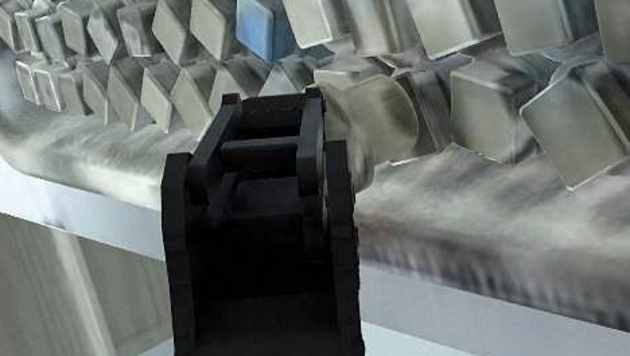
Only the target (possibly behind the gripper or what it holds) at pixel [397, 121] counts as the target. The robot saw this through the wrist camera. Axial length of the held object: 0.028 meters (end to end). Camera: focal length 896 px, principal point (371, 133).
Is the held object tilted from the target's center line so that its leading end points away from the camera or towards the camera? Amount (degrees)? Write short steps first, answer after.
If it were straight, the held object would be seen about 52° from end-on
It's seen about 62° from end-on
Its tail end leans 62 - 52 = 10° away from the camera, so its leading end points towards the camera
So: Towards, 10°

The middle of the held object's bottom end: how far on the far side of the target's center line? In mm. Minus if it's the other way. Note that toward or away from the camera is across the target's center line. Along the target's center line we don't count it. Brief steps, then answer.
Leading end at (395, 111), target at (397, 121)
Gap along the axis ≈ 1.9 mm
Pushed straight on, it lands at (401, 108)
Its miss has a component of 8.8 px towards the camera
Scale that way ≈ 2.56 px/mm
Offset = 8.8 / 2.56 = 3.4 mm
So: -3.4
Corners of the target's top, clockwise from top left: (357, 90), (408, 70), (440, 155), (388, 167)
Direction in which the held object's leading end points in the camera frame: [0.82, -0.37, 0.44]
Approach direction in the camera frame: [0.74, -0.33, 0.59]
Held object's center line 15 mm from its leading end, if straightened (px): (348, 131)
